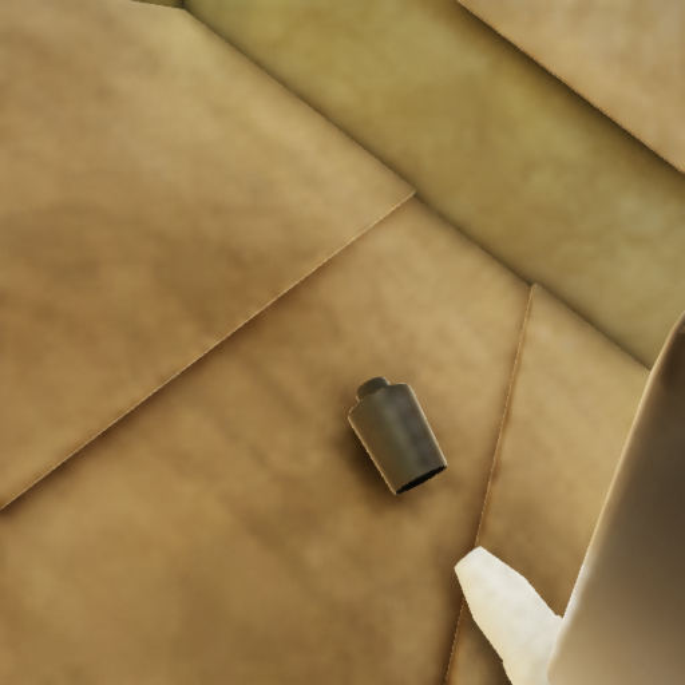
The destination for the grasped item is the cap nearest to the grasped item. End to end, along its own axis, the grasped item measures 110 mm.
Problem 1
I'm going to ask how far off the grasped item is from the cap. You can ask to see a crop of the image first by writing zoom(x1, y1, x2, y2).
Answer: zoom(310, 345, 650, 685)
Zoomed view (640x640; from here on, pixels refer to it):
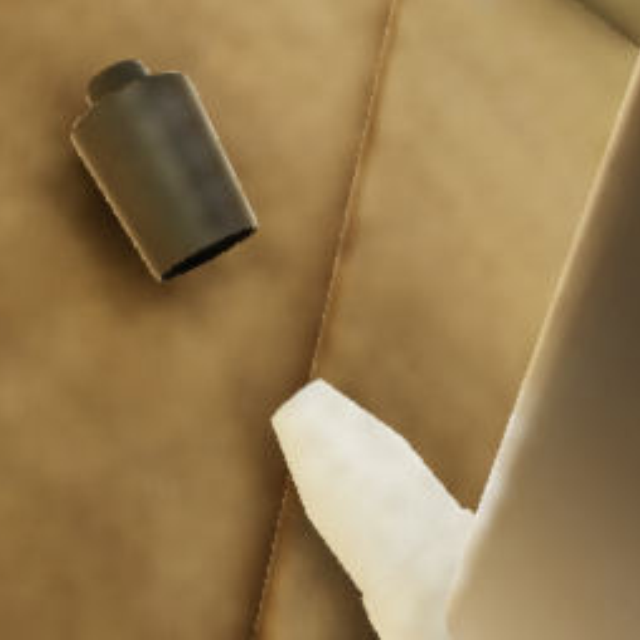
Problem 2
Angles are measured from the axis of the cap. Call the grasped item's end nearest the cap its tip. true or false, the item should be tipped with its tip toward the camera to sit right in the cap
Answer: true
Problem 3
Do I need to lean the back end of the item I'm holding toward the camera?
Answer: No.
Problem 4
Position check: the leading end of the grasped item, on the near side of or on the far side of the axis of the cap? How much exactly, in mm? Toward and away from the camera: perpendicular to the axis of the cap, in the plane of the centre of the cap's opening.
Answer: Can't tell exactly from this view: somewhere between 2.0 mm to the near side and 10.0 mm to the far side. A closer look or another angle would help.
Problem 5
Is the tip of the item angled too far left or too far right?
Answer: Too far left
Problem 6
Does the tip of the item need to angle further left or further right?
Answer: Further right
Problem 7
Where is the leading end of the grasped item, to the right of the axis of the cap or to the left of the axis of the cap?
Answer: right
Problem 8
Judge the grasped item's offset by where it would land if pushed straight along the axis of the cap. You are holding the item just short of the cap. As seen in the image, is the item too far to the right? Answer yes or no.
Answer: Yes
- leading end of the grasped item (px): [296, 400]
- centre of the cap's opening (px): [207, 252]
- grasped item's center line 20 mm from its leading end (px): [422, 563]
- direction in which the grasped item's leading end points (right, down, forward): [-0.52, -0.60, 0.60]
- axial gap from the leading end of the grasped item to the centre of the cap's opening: 20.0 mm
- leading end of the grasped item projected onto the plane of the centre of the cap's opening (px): [215, 251]
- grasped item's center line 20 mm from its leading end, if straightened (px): [392, 577]
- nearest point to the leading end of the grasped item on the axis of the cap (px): [290, 405]
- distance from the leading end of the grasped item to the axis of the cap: 3.4 mm
